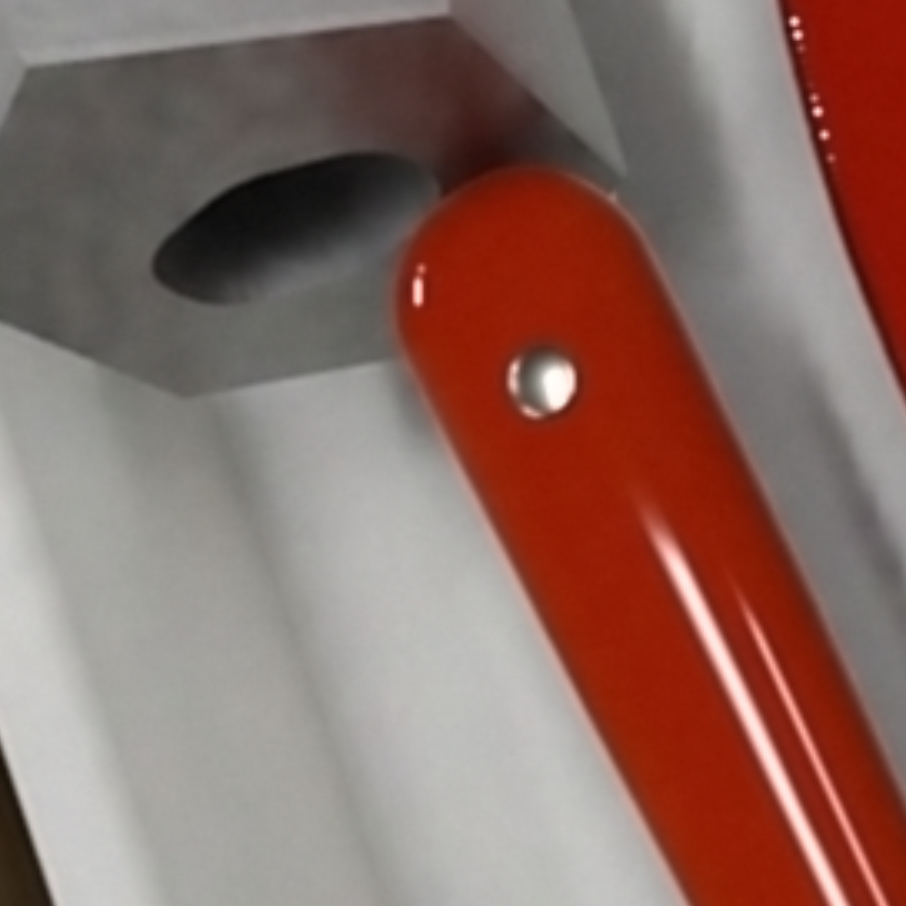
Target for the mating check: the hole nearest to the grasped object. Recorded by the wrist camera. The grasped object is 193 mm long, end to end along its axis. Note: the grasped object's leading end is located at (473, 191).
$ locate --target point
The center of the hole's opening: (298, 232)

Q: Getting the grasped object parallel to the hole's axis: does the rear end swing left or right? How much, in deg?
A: 6° left

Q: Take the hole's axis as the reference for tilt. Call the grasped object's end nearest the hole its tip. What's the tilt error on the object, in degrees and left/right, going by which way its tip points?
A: 6° left
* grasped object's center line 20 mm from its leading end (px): (597, 446)
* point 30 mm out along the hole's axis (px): (436, 640)

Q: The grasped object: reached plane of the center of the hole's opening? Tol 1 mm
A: yes
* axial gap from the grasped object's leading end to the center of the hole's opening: 0.4 mm
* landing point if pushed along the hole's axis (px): (472, 187)
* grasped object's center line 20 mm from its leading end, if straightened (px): (566, 457)
